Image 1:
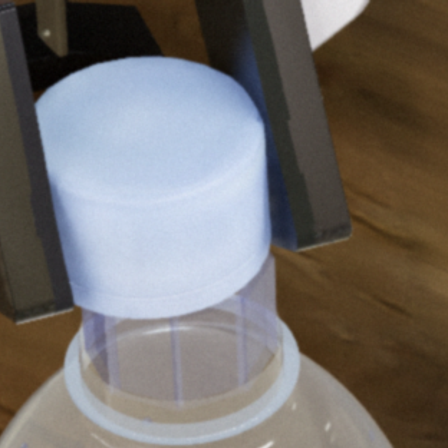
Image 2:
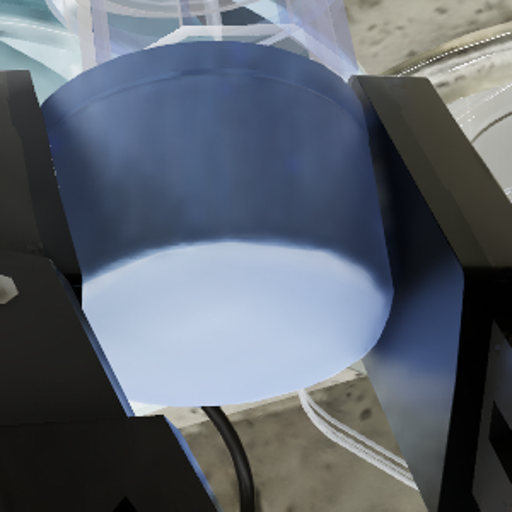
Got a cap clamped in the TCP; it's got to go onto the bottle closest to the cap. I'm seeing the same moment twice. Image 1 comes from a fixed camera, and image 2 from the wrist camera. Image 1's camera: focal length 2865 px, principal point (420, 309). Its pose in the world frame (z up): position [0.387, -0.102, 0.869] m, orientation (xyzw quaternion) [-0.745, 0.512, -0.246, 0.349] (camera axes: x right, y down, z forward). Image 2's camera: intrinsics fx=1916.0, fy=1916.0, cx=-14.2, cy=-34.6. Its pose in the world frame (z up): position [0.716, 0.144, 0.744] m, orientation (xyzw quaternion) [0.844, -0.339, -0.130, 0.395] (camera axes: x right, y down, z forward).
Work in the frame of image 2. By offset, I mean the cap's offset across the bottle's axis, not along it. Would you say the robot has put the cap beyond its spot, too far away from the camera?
No
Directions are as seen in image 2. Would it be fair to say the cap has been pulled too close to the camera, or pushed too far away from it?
pulled
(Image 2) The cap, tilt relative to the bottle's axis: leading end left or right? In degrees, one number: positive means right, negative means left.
1
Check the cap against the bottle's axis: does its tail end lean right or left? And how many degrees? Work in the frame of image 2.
1° left
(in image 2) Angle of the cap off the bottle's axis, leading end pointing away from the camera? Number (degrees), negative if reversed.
-1
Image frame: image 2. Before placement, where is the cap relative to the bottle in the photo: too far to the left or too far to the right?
It's too far to the left.
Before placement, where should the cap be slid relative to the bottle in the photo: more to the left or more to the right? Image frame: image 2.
It should be slid more to the right.
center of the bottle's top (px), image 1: (176, 259)
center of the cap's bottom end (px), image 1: (151, 240)
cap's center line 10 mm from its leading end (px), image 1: (146, 179)
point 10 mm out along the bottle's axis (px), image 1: (172, 196)
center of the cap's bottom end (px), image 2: (193, 142)
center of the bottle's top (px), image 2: (222, 106)
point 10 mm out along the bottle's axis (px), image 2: (237, 200)
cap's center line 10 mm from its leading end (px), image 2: (204, 240)
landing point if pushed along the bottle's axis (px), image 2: (187, 106)
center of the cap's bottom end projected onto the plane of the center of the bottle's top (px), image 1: (152, 265)
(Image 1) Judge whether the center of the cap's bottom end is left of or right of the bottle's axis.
left
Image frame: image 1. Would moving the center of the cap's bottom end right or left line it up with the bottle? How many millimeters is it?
3.0 mm right
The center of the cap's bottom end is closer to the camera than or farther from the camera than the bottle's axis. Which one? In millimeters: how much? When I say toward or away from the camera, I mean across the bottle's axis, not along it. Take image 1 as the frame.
0.9 mm closer
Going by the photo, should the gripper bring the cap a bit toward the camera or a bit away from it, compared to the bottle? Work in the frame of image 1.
A bit away from the camera, 0.9 mm.
